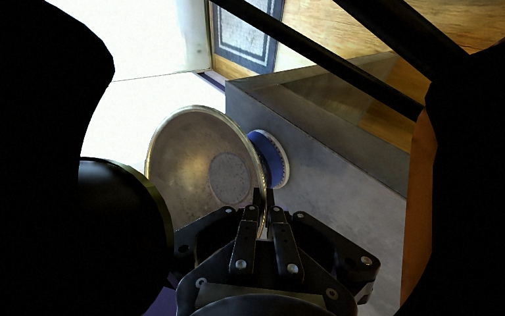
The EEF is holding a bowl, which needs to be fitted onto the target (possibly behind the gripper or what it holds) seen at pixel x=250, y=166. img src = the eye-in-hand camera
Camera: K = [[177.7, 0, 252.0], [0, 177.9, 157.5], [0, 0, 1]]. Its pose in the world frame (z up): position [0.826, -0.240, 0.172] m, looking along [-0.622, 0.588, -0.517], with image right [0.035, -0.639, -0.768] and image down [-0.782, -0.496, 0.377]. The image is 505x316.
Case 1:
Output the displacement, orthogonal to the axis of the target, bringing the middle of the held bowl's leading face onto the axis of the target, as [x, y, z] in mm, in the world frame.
[14.7, -13.6, 0.0]

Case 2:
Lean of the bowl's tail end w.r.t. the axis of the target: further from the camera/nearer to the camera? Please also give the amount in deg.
Nearer, 31°

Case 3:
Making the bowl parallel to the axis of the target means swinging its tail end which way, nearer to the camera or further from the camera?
Further

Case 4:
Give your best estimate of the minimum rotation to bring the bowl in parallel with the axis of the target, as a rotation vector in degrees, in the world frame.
[-14, -28, 0]

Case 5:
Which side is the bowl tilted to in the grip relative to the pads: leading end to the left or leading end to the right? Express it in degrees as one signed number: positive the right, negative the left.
27

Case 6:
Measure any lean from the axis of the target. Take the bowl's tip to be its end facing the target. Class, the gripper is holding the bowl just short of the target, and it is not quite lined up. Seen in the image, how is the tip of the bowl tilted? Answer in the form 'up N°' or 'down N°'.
down 7°

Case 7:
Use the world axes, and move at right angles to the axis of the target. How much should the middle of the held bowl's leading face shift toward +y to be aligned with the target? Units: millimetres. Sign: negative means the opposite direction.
-14

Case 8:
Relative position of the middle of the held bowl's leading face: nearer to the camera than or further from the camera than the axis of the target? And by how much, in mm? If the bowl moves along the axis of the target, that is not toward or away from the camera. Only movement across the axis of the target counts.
Unclear from this view: somewhere between 14 mm further and 28 mm further. A closer look or another angle would help.
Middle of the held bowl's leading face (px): (228, 177)
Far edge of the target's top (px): (239, 172)
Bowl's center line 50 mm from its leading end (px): (205, 183)
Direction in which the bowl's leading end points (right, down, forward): [0.49, -0.08, 0.87]
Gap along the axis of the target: 35 mm
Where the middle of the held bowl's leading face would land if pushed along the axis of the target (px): (245, 168)
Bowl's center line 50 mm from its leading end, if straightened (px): (199, 192)
